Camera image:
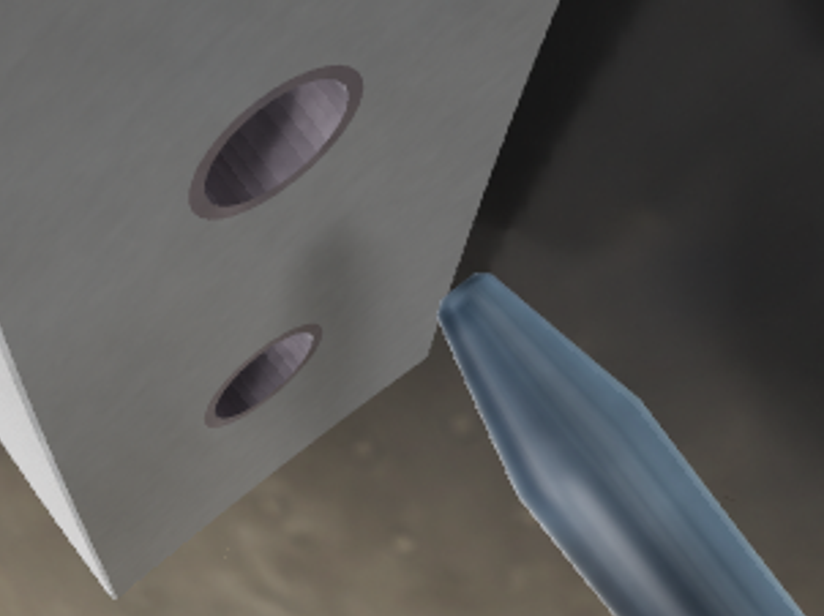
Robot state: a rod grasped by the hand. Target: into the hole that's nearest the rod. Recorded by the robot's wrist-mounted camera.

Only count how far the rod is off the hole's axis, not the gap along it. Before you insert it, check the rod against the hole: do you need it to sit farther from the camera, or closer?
Closer
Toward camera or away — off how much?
4.5 mm away from the camera.
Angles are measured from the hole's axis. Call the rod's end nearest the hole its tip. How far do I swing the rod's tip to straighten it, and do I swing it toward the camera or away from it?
14°, away from the camera
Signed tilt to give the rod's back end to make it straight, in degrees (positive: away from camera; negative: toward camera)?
-14°
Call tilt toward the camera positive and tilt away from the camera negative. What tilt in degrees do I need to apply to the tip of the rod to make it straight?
-14°
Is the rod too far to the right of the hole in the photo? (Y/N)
Y
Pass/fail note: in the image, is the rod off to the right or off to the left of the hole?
Off to the right
